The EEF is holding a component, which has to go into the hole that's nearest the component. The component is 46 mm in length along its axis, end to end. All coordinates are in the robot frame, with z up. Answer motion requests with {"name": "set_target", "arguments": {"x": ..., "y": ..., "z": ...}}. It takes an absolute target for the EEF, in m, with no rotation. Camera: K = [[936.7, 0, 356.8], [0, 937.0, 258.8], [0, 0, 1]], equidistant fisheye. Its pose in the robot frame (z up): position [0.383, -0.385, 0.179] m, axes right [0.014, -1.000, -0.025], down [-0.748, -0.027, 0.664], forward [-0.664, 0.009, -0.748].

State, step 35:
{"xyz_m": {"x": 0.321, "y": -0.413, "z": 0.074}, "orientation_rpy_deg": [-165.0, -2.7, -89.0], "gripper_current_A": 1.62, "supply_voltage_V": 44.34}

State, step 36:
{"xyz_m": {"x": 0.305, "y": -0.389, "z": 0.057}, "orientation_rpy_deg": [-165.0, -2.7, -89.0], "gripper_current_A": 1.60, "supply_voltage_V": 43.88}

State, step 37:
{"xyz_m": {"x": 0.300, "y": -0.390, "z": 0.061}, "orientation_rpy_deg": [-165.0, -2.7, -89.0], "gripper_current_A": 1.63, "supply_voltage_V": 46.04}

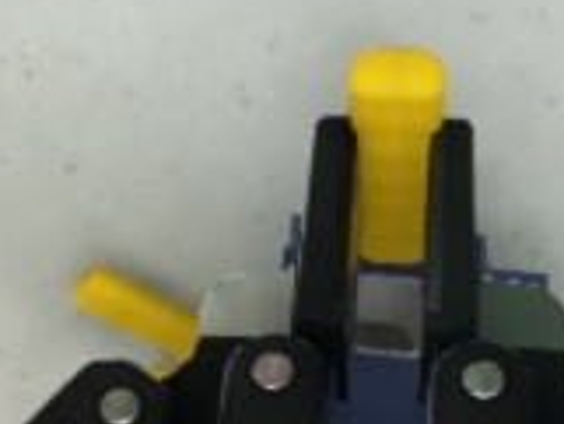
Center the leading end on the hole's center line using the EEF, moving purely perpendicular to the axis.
{"name": "set_target", "arguments": {"x": 0.295, "y": -0.390, "z": 0.071}}
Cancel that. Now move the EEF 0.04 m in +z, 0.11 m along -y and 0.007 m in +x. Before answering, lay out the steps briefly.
Now at {"x": 0.300, "y": -0.390, "z": 0.061}
Move by {"x": 0.007, "y": -0.110, "z": 0.040}
x: 0.300 + 0.007 = 0.307
y: -0.390 - 0.110 = -0.500
z: 0.061 + 0.040 = 0.101
=> {"name": "set_target", "arguments": {"x": 0.307, "y": -0.500, "z": 0.101}}
